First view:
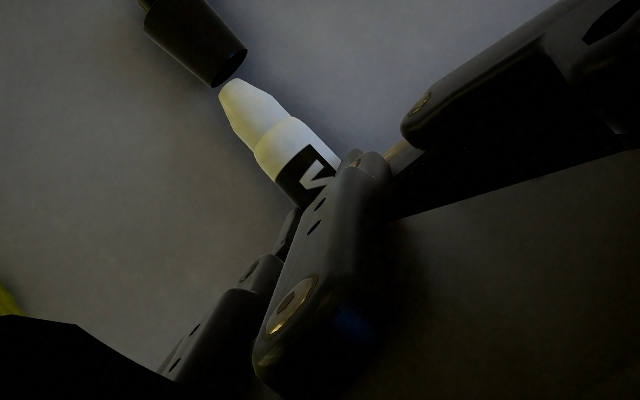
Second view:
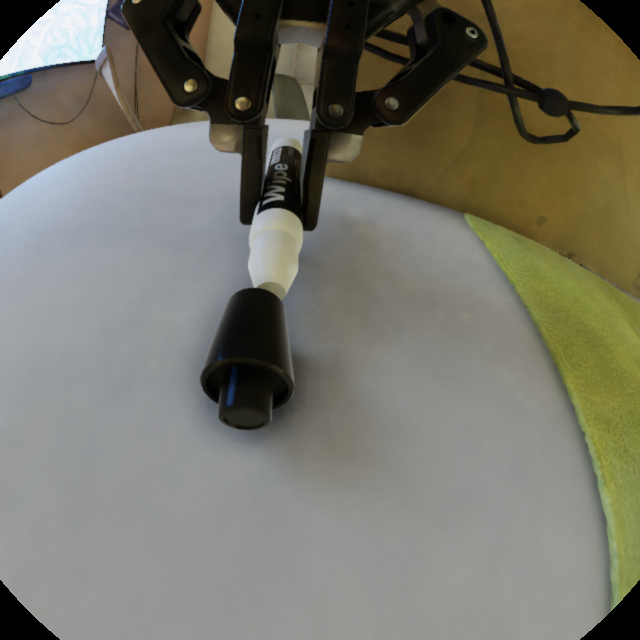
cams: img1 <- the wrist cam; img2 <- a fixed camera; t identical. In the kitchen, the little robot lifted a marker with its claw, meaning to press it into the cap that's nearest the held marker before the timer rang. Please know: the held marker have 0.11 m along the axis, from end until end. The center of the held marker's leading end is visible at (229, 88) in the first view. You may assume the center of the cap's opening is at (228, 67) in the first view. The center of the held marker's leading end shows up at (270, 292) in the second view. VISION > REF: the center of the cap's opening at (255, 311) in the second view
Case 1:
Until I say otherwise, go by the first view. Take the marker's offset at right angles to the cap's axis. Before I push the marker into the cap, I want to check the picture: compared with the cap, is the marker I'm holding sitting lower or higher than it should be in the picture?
lower
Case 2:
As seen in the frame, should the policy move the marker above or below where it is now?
Above
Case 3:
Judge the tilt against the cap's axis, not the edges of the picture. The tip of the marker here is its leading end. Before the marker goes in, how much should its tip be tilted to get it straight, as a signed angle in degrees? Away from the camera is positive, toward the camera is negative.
-10°
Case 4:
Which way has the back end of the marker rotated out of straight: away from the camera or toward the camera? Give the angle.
Toward the camera, 10°
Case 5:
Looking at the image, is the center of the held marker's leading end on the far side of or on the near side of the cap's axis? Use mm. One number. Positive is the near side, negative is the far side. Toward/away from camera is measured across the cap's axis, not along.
2.0
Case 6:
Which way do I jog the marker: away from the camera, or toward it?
away
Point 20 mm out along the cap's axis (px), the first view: (279, 117)
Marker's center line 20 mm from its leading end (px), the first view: (277, 139)
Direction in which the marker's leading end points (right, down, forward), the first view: [-0.68, -0.73, 0.12]
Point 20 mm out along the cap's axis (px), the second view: (261, 269)
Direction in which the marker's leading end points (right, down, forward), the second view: [0.05, 0.79, -0.61]
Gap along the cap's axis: 4.7 mm
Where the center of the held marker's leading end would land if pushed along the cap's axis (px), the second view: (269, 304)
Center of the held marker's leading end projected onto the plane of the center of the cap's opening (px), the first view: (217, 76)
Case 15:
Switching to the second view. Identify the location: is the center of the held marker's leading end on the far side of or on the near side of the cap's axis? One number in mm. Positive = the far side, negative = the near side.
-3.0
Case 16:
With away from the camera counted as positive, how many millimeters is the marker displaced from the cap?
-3.0 mm
